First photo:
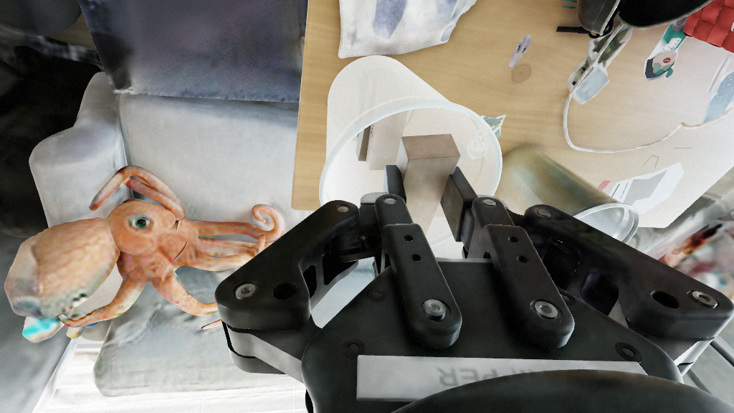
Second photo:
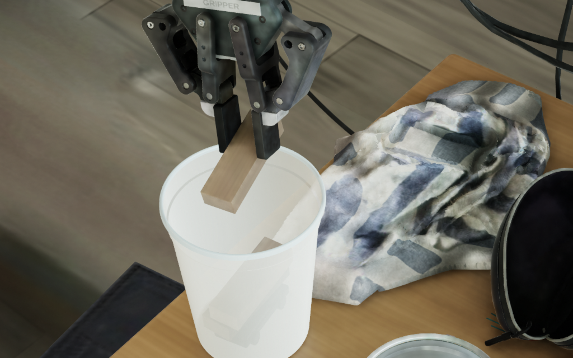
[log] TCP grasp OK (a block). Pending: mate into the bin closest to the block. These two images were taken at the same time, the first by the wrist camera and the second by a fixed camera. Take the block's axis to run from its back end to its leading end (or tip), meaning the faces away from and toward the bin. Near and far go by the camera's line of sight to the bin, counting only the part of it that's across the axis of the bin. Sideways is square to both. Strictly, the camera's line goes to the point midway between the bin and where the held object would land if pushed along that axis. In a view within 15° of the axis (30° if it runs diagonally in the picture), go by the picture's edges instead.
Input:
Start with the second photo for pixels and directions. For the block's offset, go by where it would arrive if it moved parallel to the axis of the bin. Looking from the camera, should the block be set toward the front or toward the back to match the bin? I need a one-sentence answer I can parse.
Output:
It should be set toward the front.
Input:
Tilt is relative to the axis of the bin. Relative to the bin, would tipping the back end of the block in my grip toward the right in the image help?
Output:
Yes
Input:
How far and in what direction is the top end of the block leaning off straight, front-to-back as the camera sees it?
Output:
12° toward the camera
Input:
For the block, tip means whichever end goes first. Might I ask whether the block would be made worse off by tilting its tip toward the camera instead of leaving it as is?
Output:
No
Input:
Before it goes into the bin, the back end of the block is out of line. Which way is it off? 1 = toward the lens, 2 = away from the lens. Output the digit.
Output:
1
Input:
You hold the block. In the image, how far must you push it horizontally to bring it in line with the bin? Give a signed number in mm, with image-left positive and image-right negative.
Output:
+3.2 mm
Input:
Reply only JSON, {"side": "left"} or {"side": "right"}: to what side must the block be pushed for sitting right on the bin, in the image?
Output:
{"side": "left"}
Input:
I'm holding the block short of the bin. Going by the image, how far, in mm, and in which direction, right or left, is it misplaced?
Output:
3.2 mm, right
